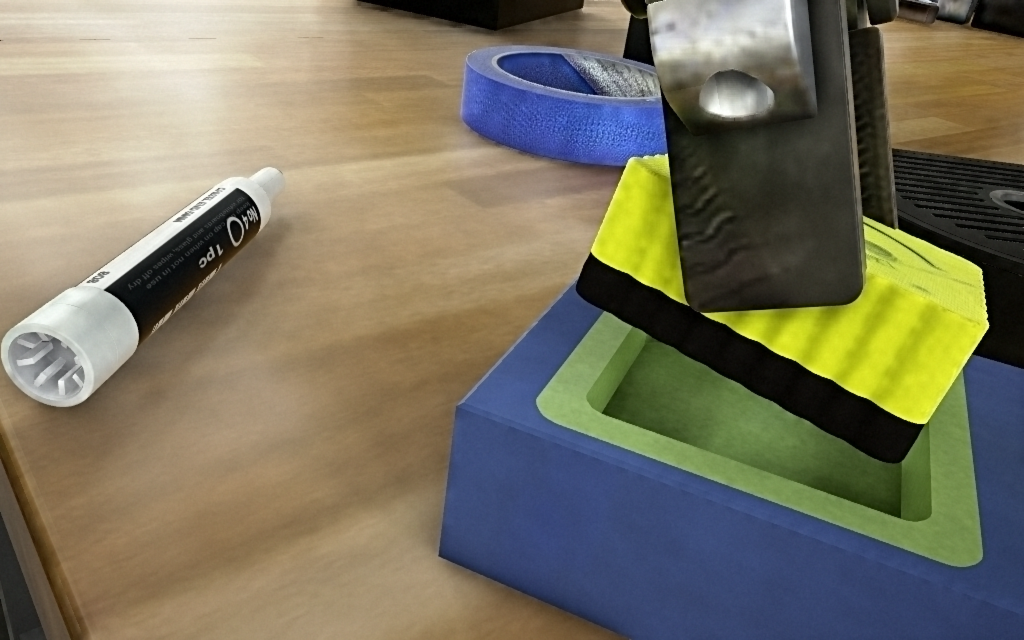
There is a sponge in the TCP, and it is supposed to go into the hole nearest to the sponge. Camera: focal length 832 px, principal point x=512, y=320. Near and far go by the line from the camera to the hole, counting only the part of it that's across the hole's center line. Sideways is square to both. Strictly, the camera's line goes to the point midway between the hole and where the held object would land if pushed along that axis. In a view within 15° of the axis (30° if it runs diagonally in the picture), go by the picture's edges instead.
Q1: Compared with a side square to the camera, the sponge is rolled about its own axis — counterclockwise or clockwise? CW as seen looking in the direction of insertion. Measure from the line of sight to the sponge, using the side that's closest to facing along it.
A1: Clockwise
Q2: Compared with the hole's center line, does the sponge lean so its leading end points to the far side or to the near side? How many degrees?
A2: 9° to the near side
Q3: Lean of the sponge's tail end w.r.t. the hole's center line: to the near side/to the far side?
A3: Far side
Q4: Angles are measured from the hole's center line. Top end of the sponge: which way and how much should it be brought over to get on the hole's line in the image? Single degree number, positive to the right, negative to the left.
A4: -9°
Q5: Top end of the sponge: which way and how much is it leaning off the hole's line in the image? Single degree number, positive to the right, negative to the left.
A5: 9°
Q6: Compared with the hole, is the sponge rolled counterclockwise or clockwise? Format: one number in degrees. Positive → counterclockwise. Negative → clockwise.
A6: -7
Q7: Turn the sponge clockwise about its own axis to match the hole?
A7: No
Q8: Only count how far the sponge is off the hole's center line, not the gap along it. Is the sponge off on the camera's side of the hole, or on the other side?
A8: the camera's side
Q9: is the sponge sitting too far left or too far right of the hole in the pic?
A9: too far left
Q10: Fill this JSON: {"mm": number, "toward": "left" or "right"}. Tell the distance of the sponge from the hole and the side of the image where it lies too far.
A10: {"mm": 4.0, "toward": "left"}
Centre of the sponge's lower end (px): x=758, y=335
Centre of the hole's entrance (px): x=769, y=382
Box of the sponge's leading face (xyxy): [564, 247, 917, 475]
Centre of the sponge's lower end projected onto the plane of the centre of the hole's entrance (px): x=743, y=382
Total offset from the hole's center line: 0.50 cm
